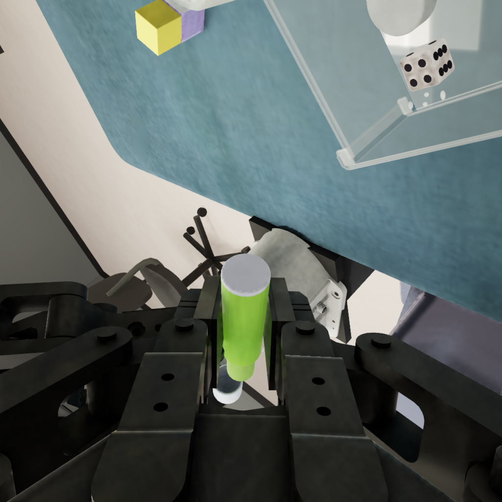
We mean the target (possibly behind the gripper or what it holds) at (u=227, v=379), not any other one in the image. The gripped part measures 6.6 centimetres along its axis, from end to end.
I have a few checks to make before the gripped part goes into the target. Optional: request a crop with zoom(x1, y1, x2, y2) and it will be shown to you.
zoom(170, 290, 310, 430)
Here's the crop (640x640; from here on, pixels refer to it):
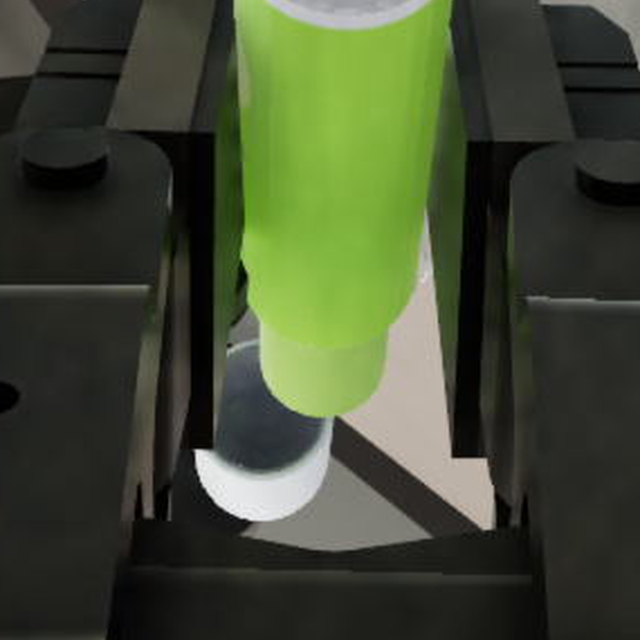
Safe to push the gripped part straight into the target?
Not yet. Tilt the gripped part's tail end 8 degrees down in the image, pivoting on its leading end. Move the gripped part 5.4 mm left and 3.8 mm up in the image. Then guide it straight in.
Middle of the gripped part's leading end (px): (322, 357)
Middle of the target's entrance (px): (262, 408)
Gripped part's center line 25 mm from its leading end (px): (330, 223)
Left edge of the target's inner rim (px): (201, 407)
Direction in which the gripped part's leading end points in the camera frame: [-0.04, 0.63, 0.78]
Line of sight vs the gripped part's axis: 24 degrees
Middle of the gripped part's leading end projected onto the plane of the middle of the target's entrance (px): (314, 446)
